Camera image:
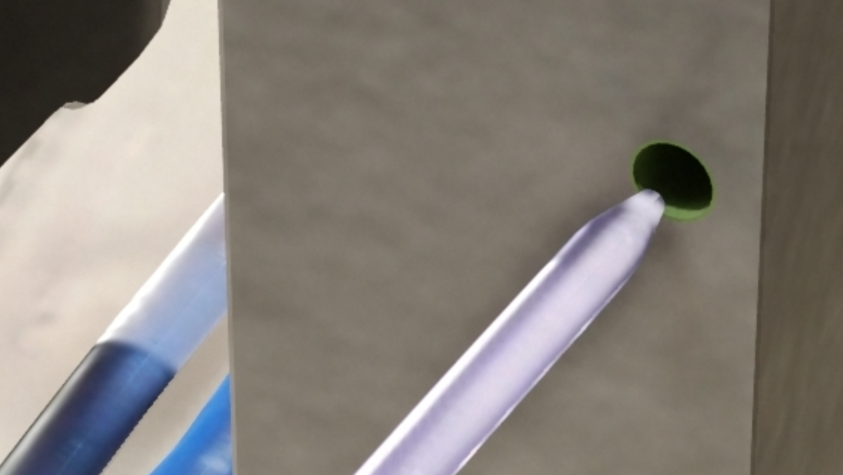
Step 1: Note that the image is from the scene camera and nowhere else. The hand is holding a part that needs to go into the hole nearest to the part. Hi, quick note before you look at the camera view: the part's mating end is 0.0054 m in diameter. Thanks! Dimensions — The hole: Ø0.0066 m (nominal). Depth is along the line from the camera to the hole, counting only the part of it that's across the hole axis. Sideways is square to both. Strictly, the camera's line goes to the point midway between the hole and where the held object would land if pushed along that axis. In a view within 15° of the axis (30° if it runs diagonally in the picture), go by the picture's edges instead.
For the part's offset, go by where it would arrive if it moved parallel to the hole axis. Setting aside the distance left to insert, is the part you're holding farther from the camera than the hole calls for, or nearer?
Farther
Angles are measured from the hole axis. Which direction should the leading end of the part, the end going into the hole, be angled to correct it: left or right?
left
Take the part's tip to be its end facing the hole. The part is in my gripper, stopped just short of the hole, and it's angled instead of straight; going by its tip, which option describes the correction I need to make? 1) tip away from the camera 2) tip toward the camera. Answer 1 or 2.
1
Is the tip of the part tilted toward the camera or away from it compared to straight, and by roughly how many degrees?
Toward the camera, 2°
